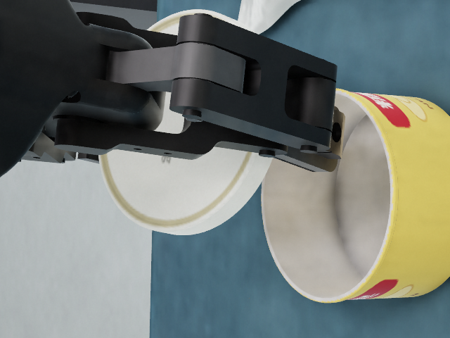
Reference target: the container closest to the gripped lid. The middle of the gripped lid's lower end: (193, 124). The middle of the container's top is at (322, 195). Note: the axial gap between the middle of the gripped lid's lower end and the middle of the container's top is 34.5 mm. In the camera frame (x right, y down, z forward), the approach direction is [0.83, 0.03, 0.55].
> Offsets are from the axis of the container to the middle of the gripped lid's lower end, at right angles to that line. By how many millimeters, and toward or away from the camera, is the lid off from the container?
27.4 mm away from the camera.

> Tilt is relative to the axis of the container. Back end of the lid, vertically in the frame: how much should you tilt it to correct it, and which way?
8.9°, down

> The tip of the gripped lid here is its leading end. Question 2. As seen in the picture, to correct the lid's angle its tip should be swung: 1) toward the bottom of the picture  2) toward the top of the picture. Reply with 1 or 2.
2

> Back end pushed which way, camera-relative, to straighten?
Away from the camera.
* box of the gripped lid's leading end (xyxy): [114, 16, 282, 234]
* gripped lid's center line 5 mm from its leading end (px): (184, 121)
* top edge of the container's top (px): (326, 86)
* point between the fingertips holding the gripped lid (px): (249, 147)
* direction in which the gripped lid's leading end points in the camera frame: [0.64, 0.17, 0.75]
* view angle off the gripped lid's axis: 43.8°
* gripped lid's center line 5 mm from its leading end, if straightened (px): (181, 123)
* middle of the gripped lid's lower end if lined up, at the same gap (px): (236, 193)
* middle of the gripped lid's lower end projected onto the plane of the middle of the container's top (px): (276, 129)
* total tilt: 17.9°
